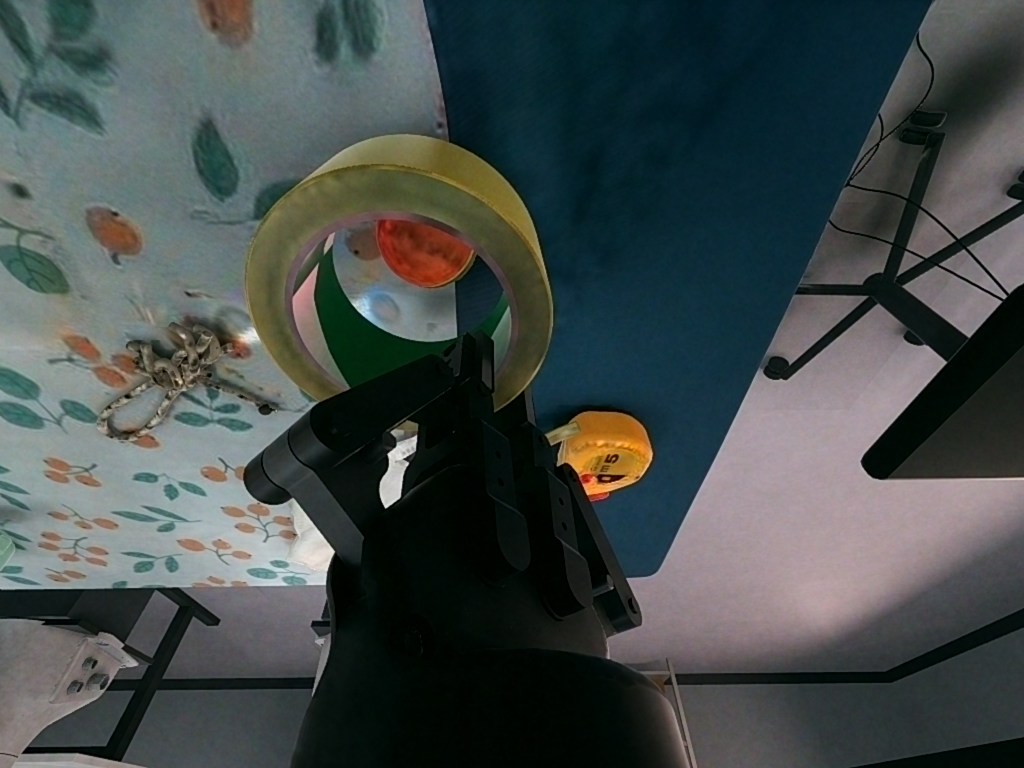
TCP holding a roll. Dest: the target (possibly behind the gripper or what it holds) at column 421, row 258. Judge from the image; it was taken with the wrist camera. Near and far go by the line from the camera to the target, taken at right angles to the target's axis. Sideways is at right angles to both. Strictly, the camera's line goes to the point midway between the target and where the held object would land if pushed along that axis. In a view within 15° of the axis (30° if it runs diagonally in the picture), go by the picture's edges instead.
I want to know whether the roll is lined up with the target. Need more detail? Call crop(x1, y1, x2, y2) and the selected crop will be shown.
crop(250, 100, 600, 450)
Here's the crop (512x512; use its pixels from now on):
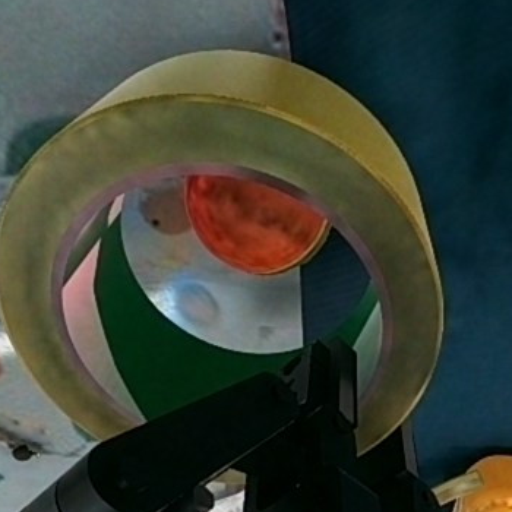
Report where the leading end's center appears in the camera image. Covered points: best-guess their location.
(251, 248)
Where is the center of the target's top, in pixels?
(250, 232)
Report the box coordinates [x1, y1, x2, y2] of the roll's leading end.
[65, 50, 423, 388]
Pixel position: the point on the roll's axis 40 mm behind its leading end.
(231, 317)
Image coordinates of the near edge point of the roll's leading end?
(306, 67)
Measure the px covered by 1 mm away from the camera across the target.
3.0
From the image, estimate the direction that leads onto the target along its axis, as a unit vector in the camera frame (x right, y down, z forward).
[-0.01, -0.68, 0.73]
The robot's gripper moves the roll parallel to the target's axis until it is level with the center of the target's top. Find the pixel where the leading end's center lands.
(254, 238)
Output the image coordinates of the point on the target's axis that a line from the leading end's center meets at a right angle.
(247, 242)
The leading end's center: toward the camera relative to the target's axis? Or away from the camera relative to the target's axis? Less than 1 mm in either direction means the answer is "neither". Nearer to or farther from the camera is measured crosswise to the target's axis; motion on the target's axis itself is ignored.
away
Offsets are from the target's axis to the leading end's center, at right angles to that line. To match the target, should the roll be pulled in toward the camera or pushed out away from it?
Pulled in
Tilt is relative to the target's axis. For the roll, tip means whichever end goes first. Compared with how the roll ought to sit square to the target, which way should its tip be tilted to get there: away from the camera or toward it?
Toward it
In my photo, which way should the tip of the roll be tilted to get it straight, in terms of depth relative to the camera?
Toward the camera
